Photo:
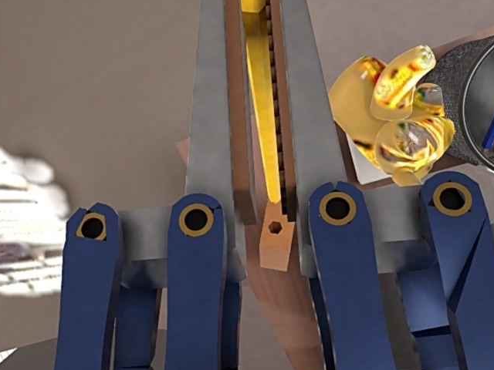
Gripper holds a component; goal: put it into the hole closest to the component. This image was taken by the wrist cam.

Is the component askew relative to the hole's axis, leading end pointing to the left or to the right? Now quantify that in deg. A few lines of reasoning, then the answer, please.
Leading end at (275, 202)
50 mm back along its center line: (272, 171)
If it were straight, that would be at (277, 160)
The difference has a component of 4.8 px to the left
At about 2.19 px/mm, that's 4.8 / 2.19 = 2.2 mm
Its tail end leans asin(2.2 / 50) = 3° that way, so its leading end points to the right
Answer: Right, 3 deg
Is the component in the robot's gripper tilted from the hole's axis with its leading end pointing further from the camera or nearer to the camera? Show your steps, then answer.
If it were straight, the component would be seen about 23° from end-on
It's seen about 17° from end-on
Its tail end leans 23 - 17 = 6° nearer to the camera, so its leading end points further from the camera
Answer: Further
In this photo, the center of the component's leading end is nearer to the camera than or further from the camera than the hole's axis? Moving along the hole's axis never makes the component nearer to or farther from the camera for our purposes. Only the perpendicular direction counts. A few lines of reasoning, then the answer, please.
Leading end at (275, 202), hole at (275, 227)
Gap along the axis ≈ 49.4 mm
Pushed straight in, it lands at (274, 232)
Its miss has a component of 4.9 px nearer to the camera
Scale that way ≈ 1.46 px/mm
Offset = 4.9 / 1.46 = 3.4 mm
Answer: Nearer
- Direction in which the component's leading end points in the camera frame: [0.12, 0.23, 0.97]
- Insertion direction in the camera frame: [0.07, 0.33, 0.94]
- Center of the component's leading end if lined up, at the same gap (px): (276, 197)
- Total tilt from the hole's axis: 7 deg
